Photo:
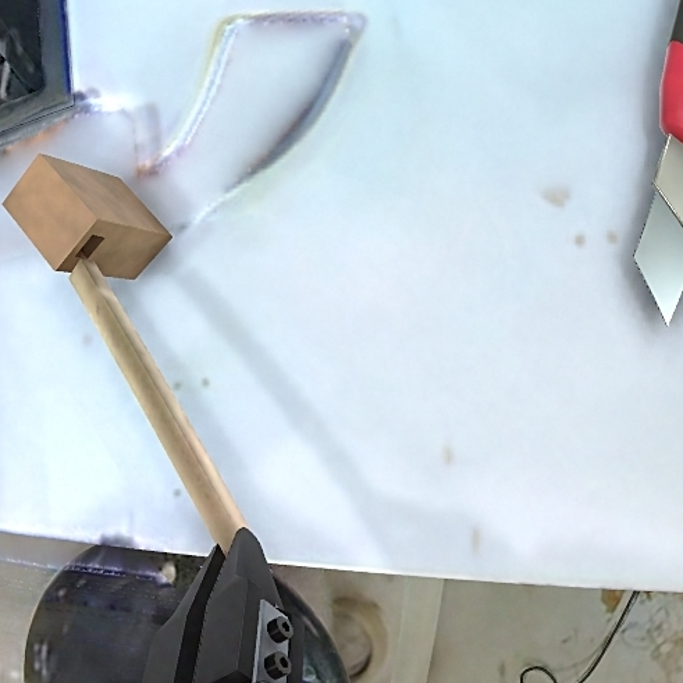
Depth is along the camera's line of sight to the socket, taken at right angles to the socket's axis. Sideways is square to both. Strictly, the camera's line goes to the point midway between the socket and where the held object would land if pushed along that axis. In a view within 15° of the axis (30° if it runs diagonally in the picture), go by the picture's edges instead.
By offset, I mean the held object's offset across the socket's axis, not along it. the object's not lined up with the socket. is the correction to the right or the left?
to the right

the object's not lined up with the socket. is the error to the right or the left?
to the left

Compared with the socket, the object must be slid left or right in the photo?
Right

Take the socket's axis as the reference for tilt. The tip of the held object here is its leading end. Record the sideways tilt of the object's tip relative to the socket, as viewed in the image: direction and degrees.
Right, 6°

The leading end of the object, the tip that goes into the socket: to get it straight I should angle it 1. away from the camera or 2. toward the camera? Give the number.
2

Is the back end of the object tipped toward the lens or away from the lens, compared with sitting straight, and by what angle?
Toward the lens, 8°
